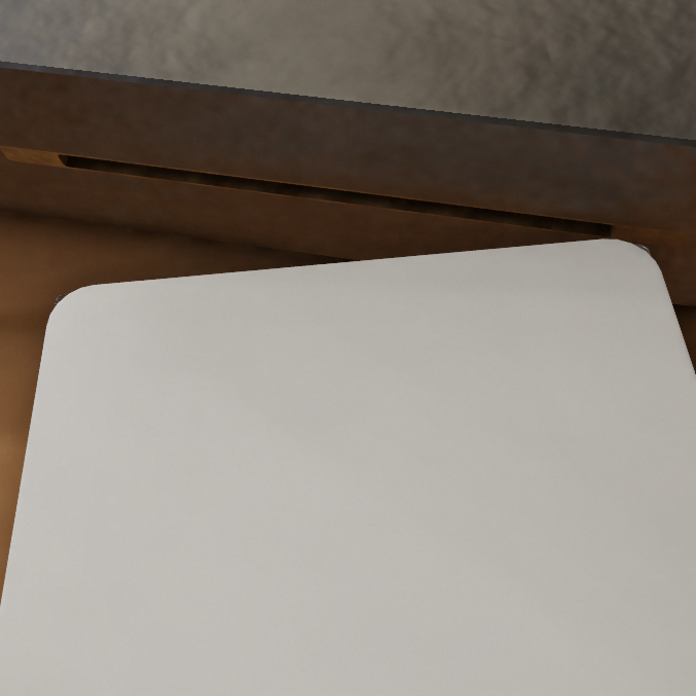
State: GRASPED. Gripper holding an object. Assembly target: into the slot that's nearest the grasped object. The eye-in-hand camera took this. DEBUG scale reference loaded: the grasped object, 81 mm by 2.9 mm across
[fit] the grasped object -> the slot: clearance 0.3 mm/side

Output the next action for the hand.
Swing the object's tail end 11 deg left and 11 deg to the far side, pivoting on its leading end. Roll it 4 deg clockwise, as seen from its tail end. Shift the object 3.8 mm left and 2.4 mm to the far side. Then slide it straight in.
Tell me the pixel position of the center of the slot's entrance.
(326, 194)
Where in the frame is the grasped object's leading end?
(341, 266)
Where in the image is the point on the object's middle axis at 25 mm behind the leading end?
(353, 442)
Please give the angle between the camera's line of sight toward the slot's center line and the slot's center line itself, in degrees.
61 deg
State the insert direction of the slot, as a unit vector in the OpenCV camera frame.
[0.17, -0.92, 0.34]
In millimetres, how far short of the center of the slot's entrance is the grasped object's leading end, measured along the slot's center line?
11.9 mm
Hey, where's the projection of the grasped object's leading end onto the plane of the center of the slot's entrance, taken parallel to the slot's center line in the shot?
(353, 190)
